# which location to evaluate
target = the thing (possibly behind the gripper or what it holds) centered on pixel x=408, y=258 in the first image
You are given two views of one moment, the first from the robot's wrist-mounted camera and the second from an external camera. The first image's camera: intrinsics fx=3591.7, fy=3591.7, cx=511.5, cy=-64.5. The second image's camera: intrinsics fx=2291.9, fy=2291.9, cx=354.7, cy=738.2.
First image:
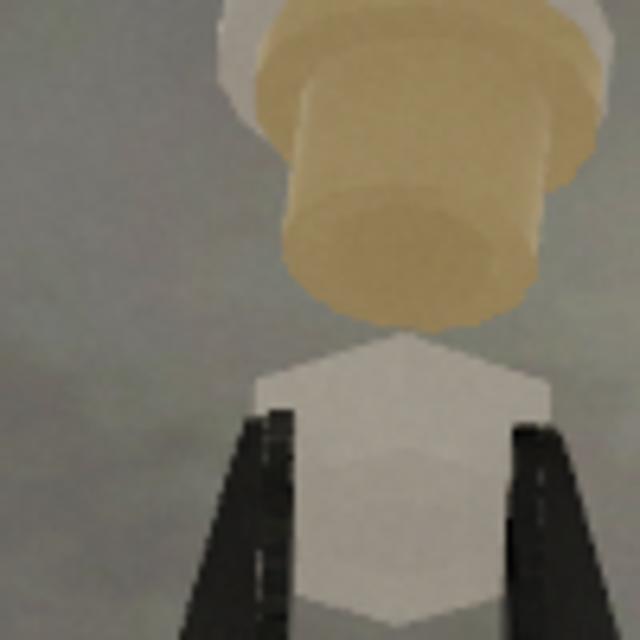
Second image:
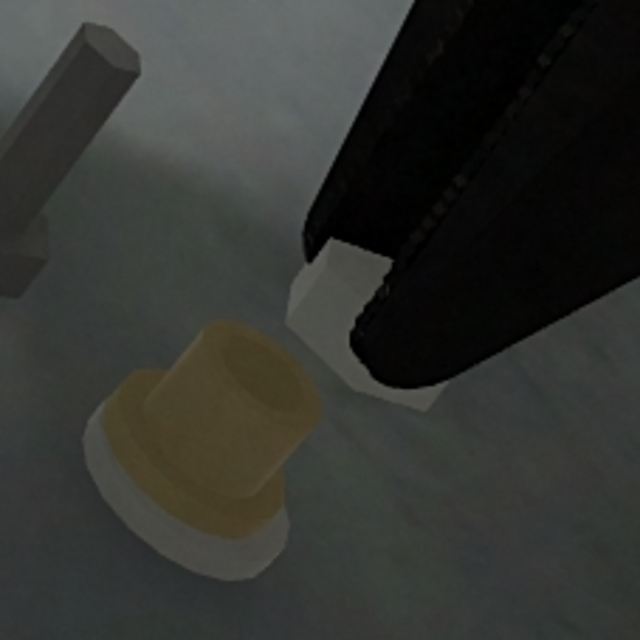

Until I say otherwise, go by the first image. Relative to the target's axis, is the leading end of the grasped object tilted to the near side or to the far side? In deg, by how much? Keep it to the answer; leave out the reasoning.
2° to the far side
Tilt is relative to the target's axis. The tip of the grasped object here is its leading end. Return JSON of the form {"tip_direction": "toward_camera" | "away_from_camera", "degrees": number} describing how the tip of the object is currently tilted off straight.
{"tip_direction": "away_from_camera", "degrees": 2}
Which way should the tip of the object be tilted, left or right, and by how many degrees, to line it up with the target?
Right, 5 degrees
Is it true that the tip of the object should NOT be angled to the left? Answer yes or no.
yes
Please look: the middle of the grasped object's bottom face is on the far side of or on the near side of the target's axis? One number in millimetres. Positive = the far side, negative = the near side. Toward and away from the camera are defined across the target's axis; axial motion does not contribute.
5.2
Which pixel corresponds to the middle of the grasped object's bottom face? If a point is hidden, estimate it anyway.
[401, 427]
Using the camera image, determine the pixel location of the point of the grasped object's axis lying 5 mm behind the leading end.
[400, 539]
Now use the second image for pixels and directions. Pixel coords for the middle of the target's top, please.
[263, 374]
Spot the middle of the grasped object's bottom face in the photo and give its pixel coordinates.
[358, 347]
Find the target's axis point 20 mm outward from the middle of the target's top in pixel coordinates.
[449, 156]
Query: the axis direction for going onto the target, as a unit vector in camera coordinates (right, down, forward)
[-0.60, 0.60, 0.53]
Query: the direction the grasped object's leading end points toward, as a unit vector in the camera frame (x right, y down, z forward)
[-0.55, 0.67, 0.50]
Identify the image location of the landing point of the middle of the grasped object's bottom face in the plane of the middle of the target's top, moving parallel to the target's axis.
[320, 390]
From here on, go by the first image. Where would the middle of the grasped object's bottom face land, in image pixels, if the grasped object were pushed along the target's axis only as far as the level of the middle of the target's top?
[412, 334]
